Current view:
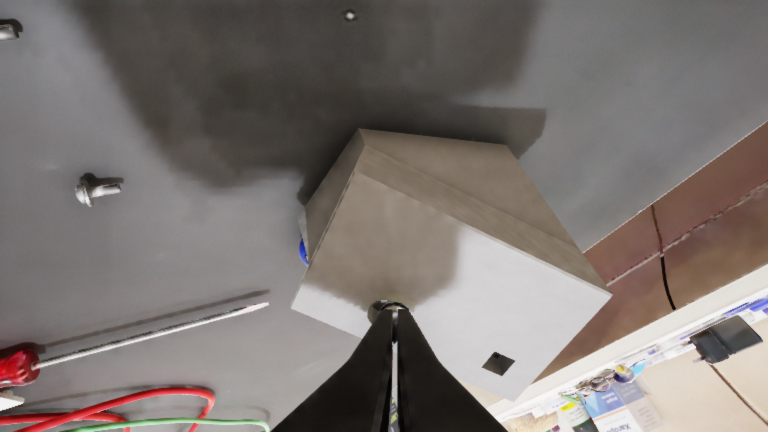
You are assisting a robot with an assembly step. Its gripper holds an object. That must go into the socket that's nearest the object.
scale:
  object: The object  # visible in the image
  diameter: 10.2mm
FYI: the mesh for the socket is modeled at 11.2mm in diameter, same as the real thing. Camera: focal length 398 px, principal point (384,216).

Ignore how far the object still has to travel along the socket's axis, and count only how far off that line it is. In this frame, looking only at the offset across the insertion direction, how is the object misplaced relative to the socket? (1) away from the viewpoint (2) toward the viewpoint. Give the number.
2
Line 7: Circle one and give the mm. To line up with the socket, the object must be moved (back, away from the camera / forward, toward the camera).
Back, away from the camera, 2.5 mm
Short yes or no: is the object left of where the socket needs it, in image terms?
No
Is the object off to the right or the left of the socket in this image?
The right
